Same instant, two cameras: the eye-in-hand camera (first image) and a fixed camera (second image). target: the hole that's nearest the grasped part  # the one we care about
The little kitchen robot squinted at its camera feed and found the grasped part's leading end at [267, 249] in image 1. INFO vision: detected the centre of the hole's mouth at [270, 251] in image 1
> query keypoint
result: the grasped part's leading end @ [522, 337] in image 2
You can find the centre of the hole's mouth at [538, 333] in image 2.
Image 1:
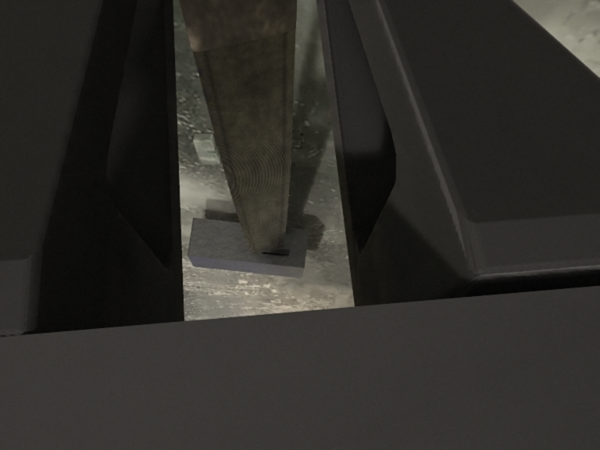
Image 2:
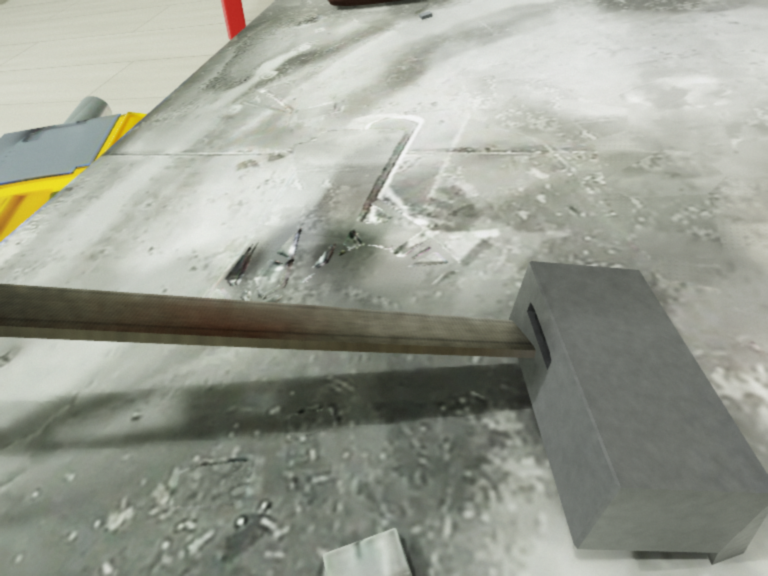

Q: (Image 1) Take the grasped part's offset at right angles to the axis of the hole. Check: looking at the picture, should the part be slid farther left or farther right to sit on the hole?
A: Farther right
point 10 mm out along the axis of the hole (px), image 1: [270, 246]
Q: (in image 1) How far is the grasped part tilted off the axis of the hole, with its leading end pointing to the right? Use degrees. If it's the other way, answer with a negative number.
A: 0.9
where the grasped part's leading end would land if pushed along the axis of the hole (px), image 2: [541, 338]
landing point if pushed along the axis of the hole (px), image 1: [267, 251]
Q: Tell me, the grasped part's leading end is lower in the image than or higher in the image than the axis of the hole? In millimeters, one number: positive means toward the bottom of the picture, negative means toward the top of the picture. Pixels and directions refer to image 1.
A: 0
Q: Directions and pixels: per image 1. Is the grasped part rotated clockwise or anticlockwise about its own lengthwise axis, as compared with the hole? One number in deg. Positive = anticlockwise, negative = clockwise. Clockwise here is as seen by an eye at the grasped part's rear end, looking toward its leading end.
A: 21.0
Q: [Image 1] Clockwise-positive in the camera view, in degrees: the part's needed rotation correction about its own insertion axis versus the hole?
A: 21.0°
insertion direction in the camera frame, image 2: [0.99, 0.07, 0.11]
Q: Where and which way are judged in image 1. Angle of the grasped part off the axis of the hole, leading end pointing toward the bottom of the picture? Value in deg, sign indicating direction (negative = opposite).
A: -0.4
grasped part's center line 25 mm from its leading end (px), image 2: [412, 330]
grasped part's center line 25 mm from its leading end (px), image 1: [265, 237]
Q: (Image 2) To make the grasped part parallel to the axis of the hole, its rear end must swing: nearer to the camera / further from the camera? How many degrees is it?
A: 1.0° further
